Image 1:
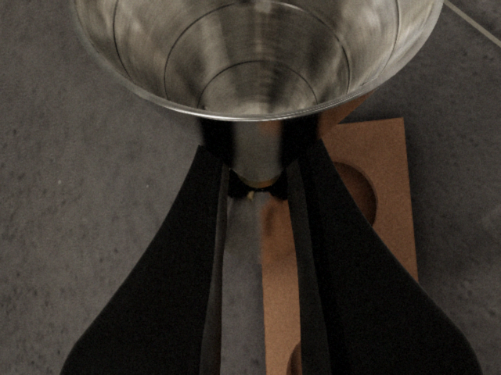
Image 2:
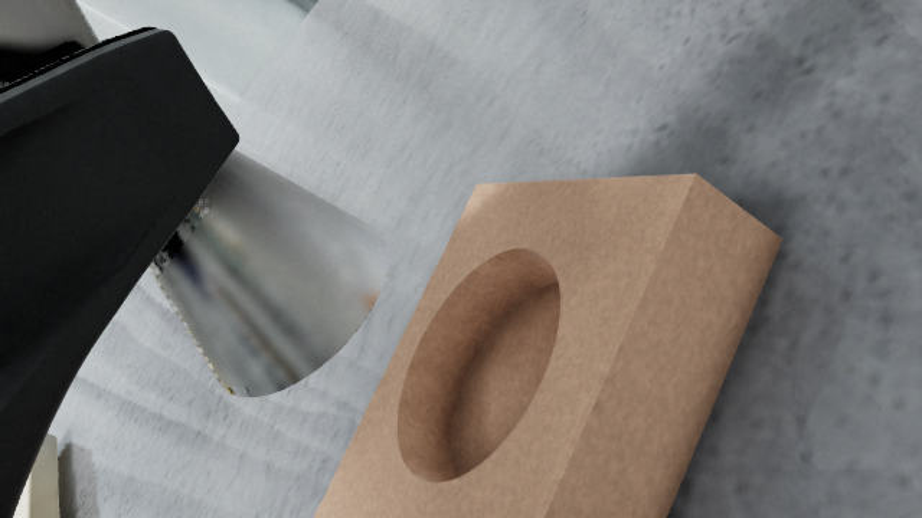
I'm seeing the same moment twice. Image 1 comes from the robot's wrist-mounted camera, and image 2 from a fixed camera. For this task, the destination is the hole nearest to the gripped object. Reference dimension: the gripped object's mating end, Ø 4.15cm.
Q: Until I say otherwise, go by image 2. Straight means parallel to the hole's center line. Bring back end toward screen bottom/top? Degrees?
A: Toward screen bottom, 14°

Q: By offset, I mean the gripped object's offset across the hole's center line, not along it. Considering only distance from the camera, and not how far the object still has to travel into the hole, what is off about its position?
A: It is too far from the camera

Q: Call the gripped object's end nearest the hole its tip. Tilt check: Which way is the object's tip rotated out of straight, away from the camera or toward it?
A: The tip is rotated 13° away from the camera.

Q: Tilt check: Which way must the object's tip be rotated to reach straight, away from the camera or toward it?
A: The tip must be rotated 13° toward the camera.

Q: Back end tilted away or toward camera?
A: toward
